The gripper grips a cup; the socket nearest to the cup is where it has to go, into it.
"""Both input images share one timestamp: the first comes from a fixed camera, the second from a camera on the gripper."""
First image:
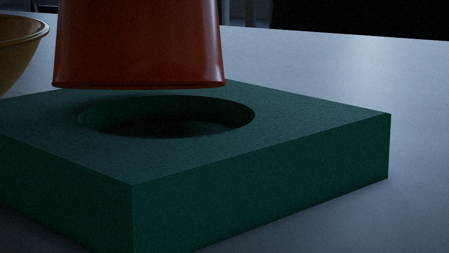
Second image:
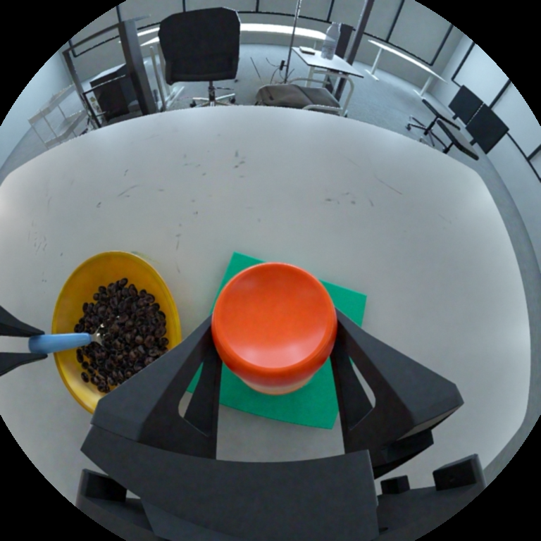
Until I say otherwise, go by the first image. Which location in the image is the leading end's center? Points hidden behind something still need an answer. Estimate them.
(139, 87)
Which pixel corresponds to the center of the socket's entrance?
(167, 114)
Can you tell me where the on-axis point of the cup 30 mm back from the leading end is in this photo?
(138, 12)
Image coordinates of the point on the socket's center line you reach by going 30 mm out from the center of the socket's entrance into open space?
(165, 40)
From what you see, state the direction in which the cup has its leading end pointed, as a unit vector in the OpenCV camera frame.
[0.01, 1.00, 0.01]
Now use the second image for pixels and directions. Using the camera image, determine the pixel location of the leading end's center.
(275, 350)
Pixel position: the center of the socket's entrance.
(289, 348)
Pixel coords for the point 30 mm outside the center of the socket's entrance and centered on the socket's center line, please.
(297, 350)
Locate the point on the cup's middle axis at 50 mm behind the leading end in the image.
(274, 335)
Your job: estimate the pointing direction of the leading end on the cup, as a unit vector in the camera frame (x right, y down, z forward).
[0.03, 0.52, 0.85]
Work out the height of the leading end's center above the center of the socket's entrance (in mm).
10.0 mm
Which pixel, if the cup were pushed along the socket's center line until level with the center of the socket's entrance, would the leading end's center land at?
(274, 349)
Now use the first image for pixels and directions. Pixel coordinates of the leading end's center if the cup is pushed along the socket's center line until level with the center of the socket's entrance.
(140, 111)
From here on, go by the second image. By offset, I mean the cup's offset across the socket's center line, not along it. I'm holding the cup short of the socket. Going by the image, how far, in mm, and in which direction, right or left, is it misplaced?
12.7 mm, left
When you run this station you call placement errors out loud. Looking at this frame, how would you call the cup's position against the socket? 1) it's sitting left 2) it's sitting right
1
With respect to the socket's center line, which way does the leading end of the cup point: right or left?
right
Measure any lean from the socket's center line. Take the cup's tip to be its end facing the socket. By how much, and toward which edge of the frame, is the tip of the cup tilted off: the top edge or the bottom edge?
12.3° toward the bottom edge
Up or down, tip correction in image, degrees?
Up 12.3°
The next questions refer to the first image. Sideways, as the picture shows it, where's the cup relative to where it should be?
Too far left
